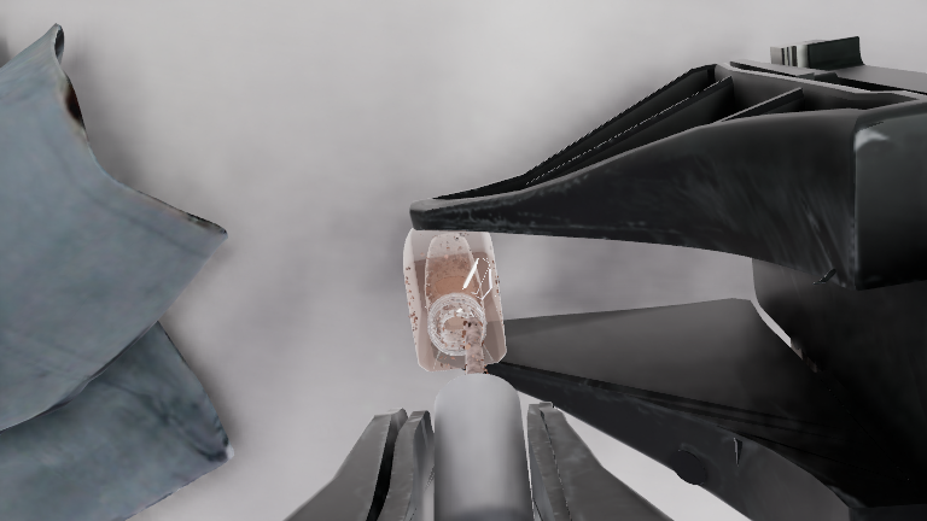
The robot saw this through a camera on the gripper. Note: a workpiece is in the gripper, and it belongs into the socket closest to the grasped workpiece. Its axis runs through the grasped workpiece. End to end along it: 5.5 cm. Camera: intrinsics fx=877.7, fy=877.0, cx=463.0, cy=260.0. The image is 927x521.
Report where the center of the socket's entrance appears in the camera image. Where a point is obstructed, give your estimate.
[457, 331]
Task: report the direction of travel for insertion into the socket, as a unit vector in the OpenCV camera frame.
[-0.02, -0.25, 0.97]
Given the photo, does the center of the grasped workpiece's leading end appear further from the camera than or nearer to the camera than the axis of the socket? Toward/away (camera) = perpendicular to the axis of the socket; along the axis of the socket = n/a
nearer
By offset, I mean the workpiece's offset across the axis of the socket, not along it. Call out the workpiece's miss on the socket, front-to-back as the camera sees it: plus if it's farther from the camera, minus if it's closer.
-3 mm
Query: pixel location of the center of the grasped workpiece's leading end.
[471, 323]
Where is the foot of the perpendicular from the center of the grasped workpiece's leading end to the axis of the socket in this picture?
[457, 336]
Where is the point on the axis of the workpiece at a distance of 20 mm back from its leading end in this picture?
[475, 389]
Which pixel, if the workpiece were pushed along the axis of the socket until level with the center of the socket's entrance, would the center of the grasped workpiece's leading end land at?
[471, 318]
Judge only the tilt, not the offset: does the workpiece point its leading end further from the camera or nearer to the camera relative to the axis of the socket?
nearer
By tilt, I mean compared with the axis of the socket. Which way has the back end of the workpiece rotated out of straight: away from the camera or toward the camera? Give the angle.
Away from the camera, 16.7°
